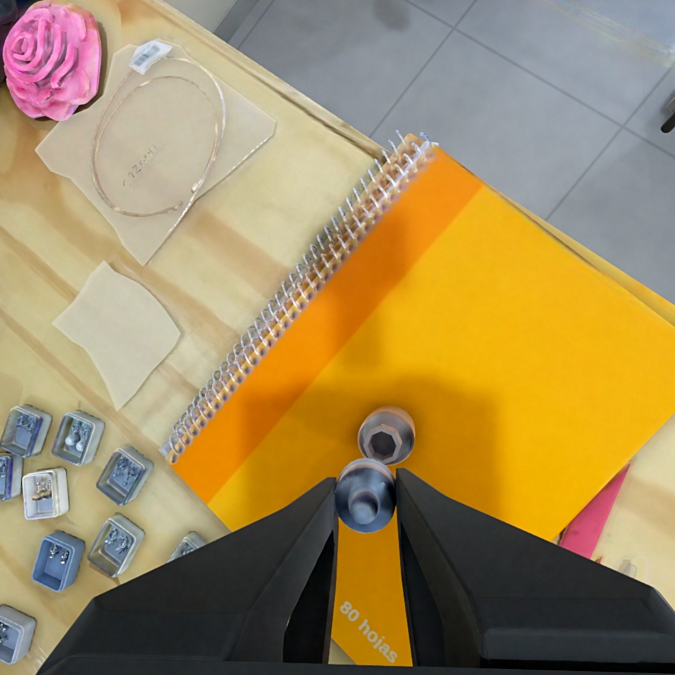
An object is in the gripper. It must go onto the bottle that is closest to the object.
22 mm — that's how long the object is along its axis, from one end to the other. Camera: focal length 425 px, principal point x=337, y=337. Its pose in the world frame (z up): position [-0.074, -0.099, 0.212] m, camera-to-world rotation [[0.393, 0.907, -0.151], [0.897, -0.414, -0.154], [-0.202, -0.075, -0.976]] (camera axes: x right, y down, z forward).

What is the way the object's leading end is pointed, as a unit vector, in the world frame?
[0.01, -0.11, -0.99]

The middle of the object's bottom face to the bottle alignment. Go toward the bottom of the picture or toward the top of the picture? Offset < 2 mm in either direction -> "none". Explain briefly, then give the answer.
Leading end at x=367, y=489, bottle at x=381, y=445
Gap along the axis ≈ 29.2 mm
Pushed straight on, it lands at x=378, y=466
Its miss has a component of 20.7 px toward the bottom of the picture
Scale that way ≈ 2.97 px/mm
Offset = 20.7 / 2.97 = 7.0 mm
So: up

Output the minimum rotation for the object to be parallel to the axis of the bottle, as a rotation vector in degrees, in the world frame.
[7, 1, 0]

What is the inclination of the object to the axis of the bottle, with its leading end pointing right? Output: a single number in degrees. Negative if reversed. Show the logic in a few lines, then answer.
Leading end at x=367, y=489
20 mm back along its center line: x=364, y=508
If it were straight, that would be at x=355, y=513
The difference has a component of 8.7 px right
At about 4.33 px/mm, that's 8.7 / 4.33 = 2.0 mm
Its rear end leans asin(2.0 / 20) = 6° that way, so its leading end points left
So: -6

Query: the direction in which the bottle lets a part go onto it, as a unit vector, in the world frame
[0.00, 0.00, -1.00]

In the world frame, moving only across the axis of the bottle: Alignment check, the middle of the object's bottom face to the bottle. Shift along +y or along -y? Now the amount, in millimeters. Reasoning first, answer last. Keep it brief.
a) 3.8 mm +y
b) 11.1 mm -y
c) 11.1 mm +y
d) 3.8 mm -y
Move right ≈ 1.1 mm, along [0.40, 0.92, 0.00]
Move toward the bottom of the picture ≈ -7.0 mm, along [0.92, -0.40, 0.00]
y: 1.1 × 0.92 + -7.0 × -0.4 = 3.8 mm
So: a

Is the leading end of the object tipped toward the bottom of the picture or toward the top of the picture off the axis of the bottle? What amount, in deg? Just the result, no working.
down, 3°

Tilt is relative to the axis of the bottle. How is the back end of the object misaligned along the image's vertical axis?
Tilted up

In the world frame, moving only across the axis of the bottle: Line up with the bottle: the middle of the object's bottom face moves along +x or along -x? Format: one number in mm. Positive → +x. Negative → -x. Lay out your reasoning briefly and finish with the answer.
Move right ≈ 1.1 mm, along [0.40, 0.92, 0.00]
Move toward the bottom of the picture ≈ -7.0 mm, along [0.92, -0.40, 0.00]
x: 1.1 × 0.4 + -7.0 × 0.92 = -6.0 mm
So: -6.0

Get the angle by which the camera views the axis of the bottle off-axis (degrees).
11°

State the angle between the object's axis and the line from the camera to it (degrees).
12°

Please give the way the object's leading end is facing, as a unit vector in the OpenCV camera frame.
[0.10, 0.13, 0.99]

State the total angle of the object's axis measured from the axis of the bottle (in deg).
7°
